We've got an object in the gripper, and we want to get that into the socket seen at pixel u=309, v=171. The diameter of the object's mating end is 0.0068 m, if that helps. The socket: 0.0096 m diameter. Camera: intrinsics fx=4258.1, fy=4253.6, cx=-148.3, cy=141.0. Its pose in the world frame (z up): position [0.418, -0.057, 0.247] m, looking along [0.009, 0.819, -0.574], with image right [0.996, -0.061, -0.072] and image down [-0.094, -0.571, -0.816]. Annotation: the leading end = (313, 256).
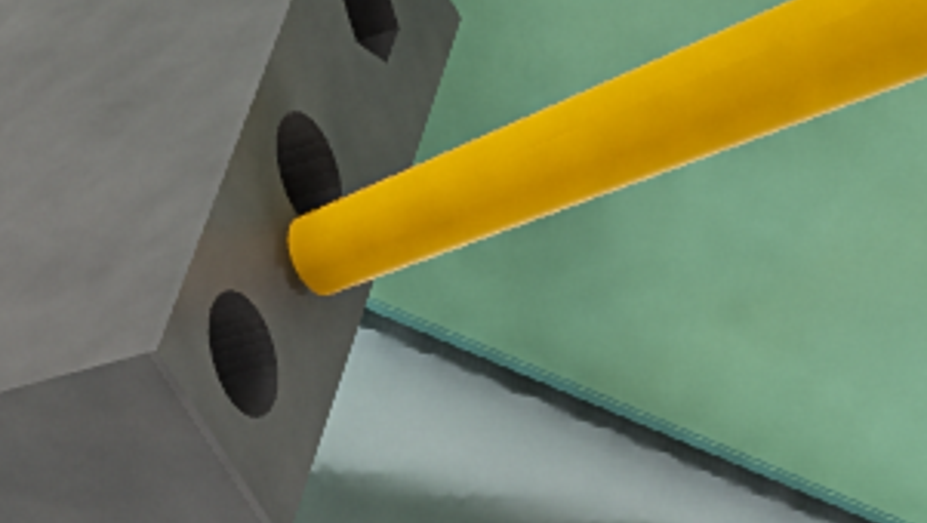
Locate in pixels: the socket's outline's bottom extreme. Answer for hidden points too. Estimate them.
(326, 232)

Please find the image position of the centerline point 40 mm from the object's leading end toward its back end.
(777, 70)

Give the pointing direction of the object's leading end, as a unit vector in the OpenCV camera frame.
[-0.74, 0.34, 0.58]

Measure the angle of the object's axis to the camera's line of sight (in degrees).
60°

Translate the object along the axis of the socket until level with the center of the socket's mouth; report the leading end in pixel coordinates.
(297, 260)

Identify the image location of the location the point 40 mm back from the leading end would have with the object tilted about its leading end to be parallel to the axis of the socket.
(806, 120)

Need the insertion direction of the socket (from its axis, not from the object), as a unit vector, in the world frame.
[-0.82, 0.35, -0.46]

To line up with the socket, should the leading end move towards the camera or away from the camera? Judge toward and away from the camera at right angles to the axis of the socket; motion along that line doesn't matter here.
away

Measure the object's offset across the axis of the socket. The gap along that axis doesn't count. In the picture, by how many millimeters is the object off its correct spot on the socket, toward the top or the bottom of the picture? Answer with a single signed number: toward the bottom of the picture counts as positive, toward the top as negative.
+6 mm

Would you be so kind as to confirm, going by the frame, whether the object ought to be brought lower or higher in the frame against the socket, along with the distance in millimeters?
Higher, 6 mm

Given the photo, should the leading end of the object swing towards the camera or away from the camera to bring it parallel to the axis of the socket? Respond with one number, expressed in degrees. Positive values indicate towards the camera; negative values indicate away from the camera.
3

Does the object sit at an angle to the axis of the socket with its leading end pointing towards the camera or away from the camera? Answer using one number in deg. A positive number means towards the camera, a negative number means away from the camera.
-3

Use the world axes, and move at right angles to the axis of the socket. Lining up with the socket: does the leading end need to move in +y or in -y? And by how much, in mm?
+y, 8 mm

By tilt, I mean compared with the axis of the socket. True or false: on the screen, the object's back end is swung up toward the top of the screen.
True

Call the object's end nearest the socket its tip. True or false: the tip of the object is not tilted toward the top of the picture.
True

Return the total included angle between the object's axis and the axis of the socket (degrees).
6°
